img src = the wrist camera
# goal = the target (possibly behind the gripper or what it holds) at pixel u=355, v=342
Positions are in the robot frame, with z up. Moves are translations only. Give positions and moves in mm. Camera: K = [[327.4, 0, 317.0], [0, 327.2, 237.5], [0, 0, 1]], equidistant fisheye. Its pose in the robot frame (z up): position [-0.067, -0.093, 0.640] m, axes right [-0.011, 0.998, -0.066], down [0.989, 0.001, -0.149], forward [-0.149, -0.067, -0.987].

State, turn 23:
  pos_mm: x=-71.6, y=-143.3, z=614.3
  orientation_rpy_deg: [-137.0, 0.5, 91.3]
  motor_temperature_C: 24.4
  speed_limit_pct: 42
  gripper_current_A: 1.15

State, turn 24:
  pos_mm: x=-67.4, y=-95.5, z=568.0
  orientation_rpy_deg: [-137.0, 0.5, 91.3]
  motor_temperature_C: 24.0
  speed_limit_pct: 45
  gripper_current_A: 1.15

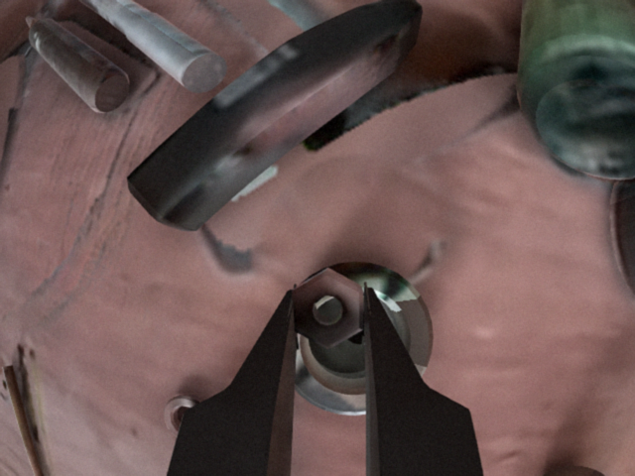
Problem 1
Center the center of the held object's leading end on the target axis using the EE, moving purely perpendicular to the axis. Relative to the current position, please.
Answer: x=9.4, y=6.3, z=0.0

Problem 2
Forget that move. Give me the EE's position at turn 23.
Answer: x=-71.6, y=-143.3, z=614.3

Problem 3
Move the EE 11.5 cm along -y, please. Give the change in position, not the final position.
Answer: x=0.0, y=-115.0, z=0.0
